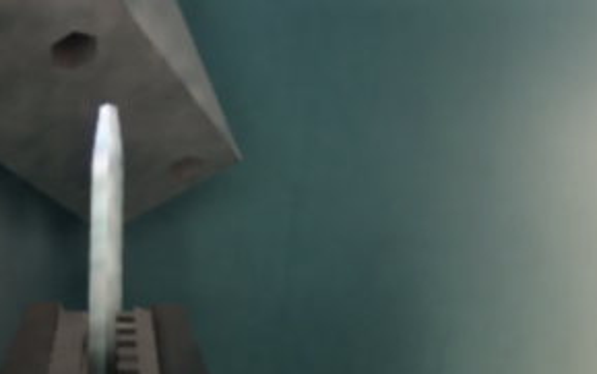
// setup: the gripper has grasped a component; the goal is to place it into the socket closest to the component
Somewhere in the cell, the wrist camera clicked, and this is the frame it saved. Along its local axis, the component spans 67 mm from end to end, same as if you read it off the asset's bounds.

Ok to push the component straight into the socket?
Not yet. Swing the component's rear end 18 degrees right and 6 degrees away from the camera, pivoting on its leading end. Move the component 2 mm left. Then guide it straight in.
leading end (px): [108, 109]
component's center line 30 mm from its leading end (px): [104, 323]
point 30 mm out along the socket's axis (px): [146, 248]
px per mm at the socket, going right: 7.6
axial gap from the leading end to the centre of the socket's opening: 10 mm
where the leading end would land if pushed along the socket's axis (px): [85, 49]
